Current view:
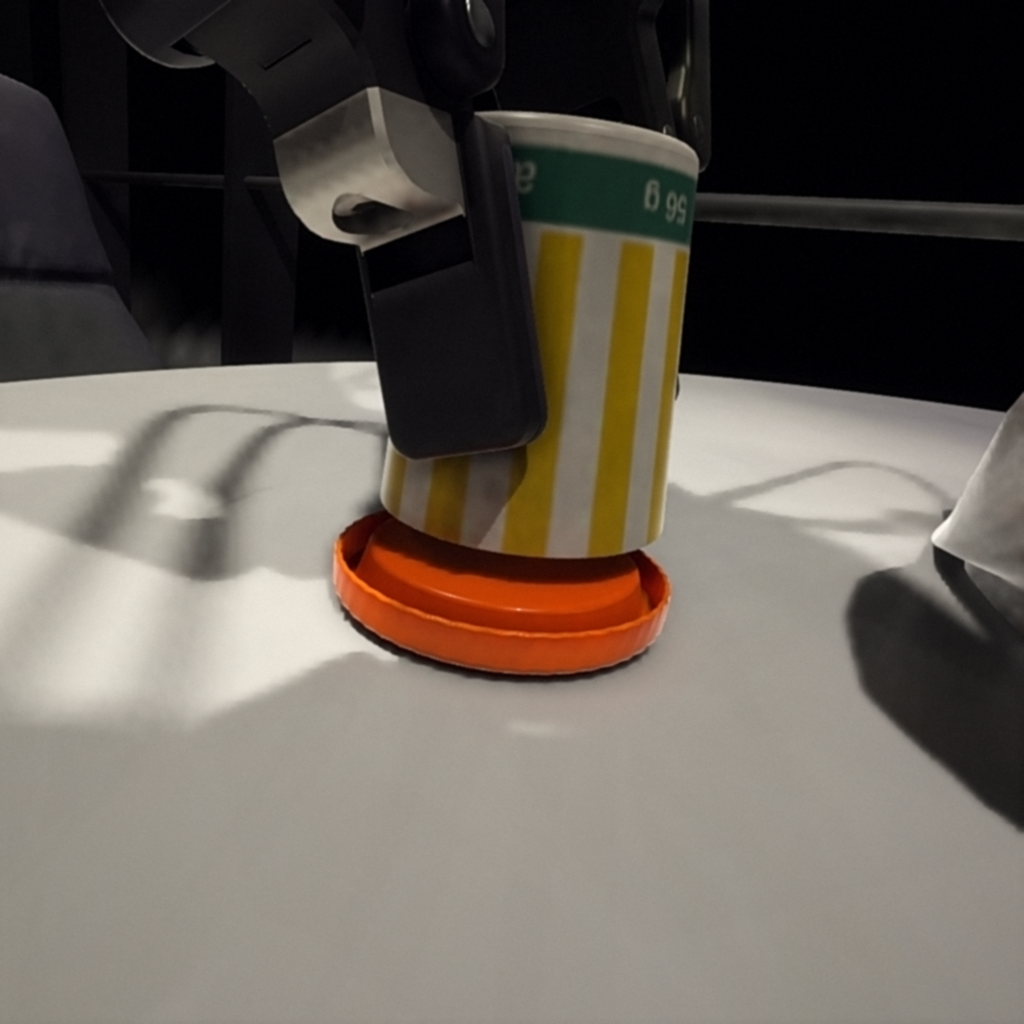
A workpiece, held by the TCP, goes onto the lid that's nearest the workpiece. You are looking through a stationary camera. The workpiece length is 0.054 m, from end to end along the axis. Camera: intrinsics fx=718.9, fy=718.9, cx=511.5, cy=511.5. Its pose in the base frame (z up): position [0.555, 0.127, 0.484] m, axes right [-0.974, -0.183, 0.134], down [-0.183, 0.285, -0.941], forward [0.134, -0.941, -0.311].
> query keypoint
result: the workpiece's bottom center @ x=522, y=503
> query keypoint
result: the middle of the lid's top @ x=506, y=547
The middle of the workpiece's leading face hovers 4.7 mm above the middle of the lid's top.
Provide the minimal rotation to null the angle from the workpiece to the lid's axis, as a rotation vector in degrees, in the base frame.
[1, -1, 0]

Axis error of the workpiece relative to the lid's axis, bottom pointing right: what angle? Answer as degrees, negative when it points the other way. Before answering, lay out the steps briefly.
Bottom at x=522, y=503
50 mm back along its center line: x=562, y=173
If it were straight, that would be at x=570, y=175
The difference has a component of 7.8 px left
At about 6.97 px/mm, that's 7.8 / 6.97 = 1.1 mm
Its top leans asin(1.1 / 50) = 1° that way, so its bottom points right
Answer: 1

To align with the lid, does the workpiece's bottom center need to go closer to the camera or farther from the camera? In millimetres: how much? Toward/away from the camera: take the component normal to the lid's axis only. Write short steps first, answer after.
Bottom at x=522, y=503, lid at x=506, y=547
Gap along the axis ≈ 4.7 mm
Pushed straight on, it lands at x=518, y=530
Its miss has a component of 19.2 px farther from the camera
Scale that way ≈ 2.14 px/mm
Offset = 19.2 / 2.14 = 9.0 mm
Answer: Closer, 9.0 mm

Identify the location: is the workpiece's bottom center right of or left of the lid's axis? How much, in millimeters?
Right, 1.6 mm

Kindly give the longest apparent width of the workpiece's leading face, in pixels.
283 px

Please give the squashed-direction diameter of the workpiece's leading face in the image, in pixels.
88 px

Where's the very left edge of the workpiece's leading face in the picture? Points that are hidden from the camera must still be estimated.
x=383, y=486

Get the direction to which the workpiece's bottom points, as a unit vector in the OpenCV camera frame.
[-0.11, 0.94, 0.32]

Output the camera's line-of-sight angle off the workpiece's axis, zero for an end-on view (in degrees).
72°
